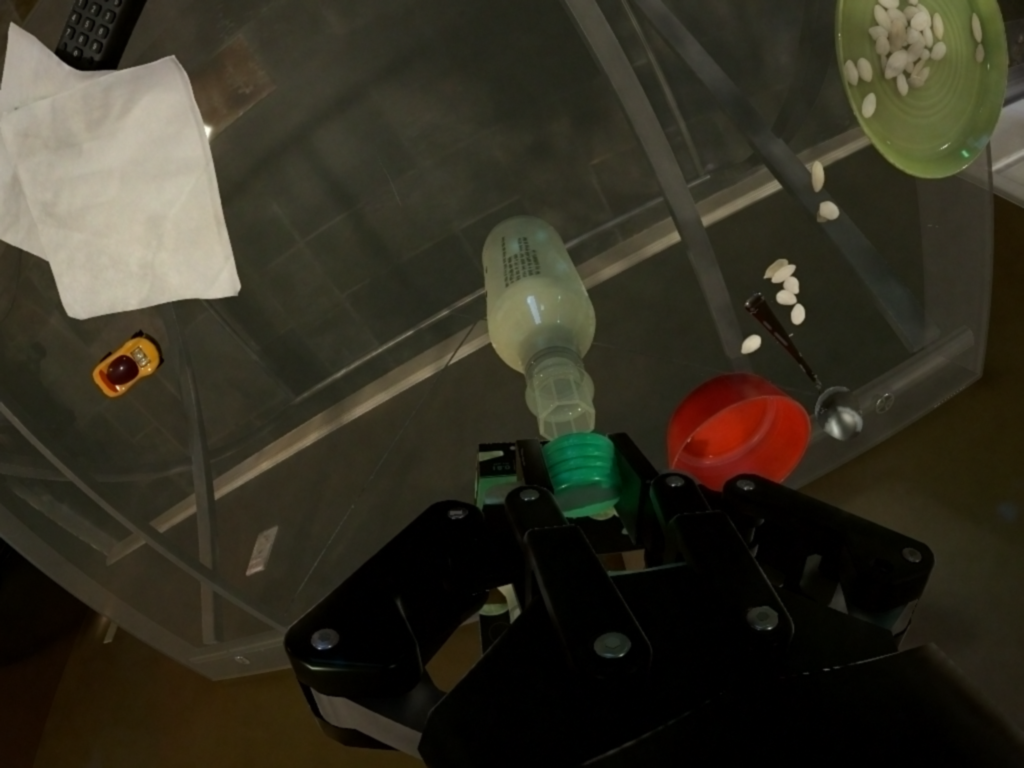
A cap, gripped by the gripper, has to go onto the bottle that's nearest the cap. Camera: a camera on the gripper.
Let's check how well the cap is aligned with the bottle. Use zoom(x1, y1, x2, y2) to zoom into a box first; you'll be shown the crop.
zoom(500, 380, 650, 530)
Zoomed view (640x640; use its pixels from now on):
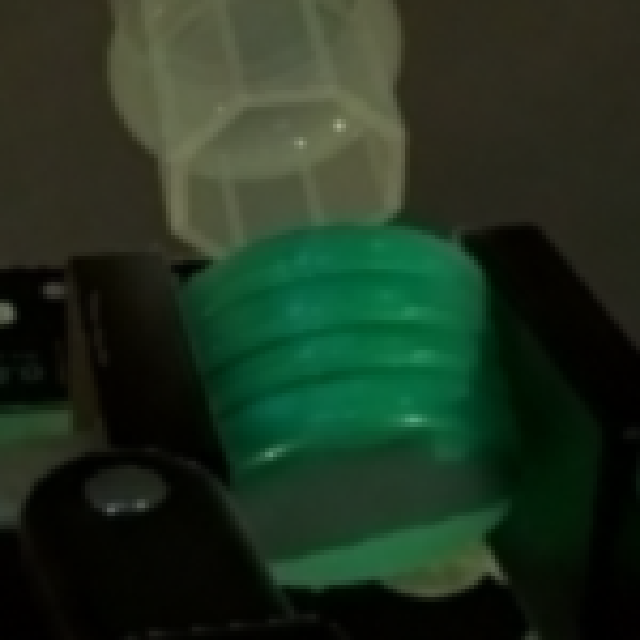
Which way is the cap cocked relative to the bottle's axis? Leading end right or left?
right
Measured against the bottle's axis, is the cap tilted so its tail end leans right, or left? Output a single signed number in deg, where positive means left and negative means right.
3
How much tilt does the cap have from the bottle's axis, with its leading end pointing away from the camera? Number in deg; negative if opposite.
-14
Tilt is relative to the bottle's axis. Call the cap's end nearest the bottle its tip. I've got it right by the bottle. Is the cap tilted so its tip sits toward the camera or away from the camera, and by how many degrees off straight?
Tip toward the camera, 14°
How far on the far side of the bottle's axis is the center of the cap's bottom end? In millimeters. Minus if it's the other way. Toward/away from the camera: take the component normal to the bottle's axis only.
2.5
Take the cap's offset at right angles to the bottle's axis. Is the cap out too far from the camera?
Yes
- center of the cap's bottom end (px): (321,313)
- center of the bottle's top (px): (287,183)
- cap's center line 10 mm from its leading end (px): (341,427)
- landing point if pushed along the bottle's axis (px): (295,205)
